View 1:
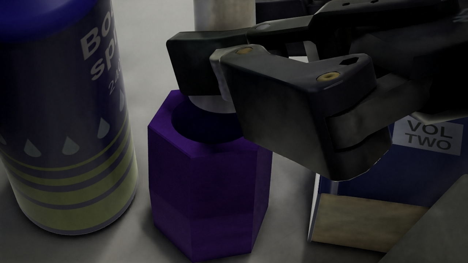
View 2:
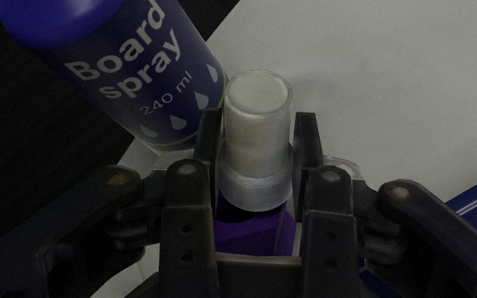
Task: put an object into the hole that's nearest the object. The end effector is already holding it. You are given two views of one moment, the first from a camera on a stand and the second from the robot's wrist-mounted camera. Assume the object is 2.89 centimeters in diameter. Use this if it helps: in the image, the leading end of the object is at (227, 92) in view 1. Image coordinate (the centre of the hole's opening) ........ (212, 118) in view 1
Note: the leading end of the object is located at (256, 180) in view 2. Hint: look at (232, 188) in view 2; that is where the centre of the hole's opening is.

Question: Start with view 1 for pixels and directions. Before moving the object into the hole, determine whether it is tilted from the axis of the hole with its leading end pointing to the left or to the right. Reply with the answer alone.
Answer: Right
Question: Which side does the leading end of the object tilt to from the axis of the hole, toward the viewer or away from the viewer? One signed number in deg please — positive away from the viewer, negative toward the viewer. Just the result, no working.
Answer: -3
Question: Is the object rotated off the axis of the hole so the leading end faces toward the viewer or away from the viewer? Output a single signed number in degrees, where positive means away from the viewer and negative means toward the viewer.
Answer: -3
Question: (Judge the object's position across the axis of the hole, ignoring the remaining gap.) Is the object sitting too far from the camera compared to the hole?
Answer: Yes
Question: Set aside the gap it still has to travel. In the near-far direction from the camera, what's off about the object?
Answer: It's too far from the camera.
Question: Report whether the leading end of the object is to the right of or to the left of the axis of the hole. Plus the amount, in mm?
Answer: 5.1 mm right
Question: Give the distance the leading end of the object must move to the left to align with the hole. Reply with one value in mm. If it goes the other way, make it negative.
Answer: +5.1
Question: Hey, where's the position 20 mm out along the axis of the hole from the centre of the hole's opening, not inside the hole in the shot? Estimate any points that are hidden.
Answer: (213, 72)
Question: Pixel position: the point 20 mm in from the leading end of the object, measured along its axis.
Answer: (225, 45)
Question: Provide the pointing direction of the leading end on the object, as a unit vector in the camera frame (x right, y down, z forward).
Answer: [0.03, 0.82, 0.57]
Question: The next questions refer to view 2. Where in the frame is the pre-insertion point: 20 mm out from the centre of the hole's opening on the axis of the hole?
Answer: (230, 159)
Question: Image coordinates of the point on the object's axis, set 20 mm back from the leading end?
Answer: (257, 146)
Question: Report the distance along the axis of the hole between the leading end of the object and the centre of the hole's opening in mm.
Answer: 6.3 mm
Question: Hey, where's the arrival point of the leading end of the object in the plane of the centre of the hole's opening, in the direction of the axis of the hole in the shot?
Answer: (255, 188)
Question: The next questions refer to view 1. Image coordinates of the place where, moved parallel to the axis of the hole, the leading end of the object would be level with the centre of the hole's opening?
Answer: (226, 106)
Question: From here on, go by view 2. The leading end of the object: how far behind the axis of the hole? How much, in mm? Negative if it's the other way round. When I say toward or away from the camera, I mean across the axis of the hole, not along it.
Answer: -0.3
